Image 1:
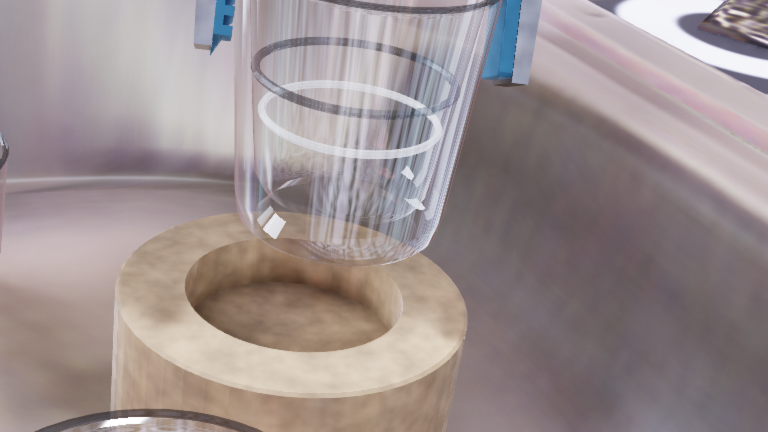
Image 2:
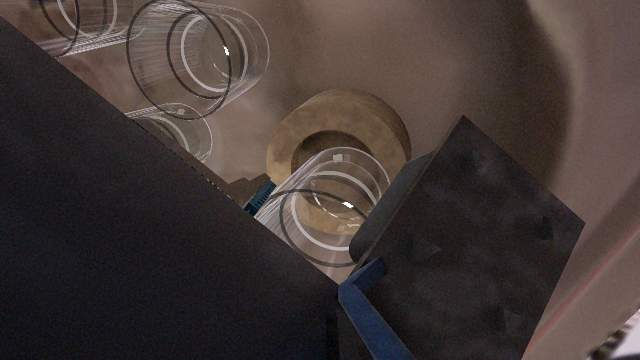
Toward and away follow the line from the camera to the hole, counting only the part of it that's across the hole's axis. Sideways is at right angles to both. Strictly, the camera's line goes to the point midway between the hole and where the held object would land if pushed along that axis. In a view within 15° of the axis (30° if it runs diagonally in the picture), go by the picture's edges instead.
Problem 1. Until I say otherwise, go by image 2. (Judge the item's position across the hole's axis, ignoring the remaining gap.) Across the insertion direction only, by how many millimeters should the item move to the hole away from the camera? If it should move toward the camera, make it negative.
+4.3 mm

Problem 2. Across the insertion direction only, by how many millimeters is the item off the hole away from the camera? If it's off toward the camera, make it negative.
-4.3 mm

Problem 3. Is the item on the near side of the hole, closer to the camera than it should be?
Yes

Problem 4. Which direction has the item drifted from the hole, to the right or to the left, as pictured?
It has drifted to the right.

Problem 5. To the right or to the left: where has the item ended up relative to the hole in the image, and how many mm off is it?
To the right, 9.6 mm

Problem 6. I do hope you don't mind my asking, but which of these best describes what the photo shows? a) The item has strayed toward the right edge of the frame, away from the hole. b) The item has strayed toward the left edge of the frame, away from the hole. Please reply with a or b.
a
